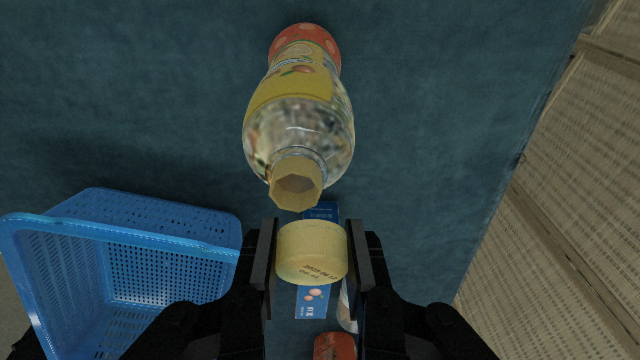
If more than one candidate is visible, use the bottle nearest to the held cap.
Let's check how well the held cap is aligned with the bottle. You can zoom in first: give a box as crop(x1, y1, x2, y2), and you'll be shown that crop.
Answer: crop(220, 130, 390, 300)
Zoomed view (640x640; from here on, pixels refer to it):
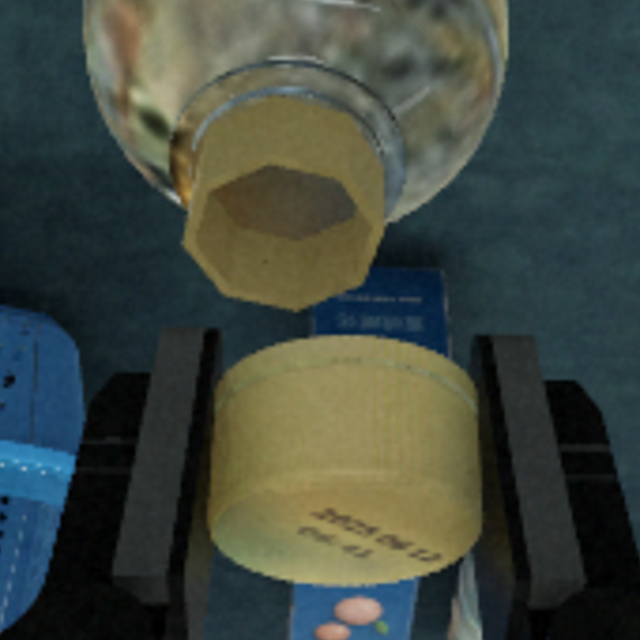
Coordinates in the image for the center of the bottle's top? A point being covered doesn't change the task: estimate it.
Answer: (283, 236)
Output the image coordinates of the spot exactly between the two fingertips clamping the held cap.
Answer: (345, 423)
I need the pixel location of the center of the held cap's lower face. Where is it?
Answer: (346, 402)
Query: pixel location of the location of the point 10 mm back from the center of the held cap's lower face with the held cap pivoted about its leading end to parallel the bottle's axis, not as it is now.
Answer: (345, 469)
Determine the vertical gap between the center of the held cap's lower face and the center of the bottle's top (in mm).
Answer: 19.1
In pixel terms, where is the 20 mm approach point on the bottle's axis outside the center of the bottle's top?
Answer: (274, 350)
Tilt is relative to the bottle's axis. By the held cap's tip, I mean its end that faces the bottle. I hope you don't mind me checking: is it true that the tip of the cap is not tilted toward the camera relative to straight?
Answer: No
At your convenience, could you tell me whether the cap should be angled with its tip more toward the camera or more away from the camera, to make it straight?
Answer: Away
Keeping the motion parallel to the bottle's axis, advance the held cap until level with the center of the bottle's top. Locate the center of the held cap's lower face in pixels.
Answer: (346, 292)
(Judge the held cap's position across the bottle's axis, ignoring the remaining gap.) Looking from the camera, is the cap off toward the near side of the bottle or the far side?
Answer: Far side
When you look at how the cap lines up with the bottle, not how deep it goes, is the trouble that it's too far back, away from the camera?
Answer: Yes
